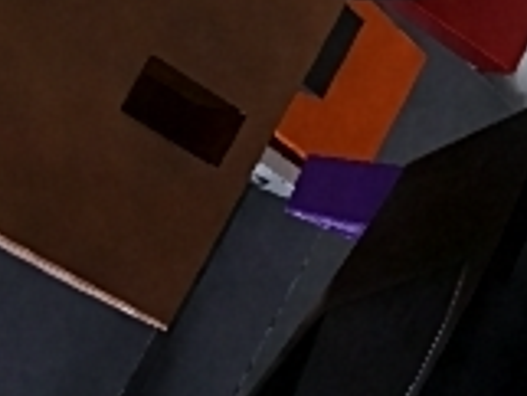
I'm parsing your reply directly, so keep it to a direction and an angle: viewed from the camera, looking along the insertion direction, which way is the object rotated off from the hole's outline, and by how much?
counterclockwise 7°
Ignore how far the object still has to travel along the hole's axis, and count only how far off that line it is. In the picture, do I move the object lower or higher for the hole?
Move it higher in the picture.
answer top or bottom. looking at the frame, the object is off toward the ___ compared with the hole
bottom
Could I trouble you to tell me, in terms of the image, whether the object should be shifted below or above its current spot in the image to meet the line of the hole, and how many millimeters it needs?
Above, 5.5 mm
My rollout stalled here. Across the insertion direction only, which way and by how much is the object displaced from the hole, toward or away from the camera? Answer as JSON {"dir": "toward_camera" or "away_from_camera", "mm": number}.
{"dir": "away_from_camera", "mm": 12.2}
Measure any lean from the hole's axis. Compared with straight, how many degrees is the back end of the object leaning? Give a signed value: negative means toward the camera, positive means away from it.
-7°
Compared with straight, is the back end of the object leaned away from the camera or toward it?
Toward the camera
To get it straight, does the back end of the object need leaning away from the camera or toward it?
Away from the camera
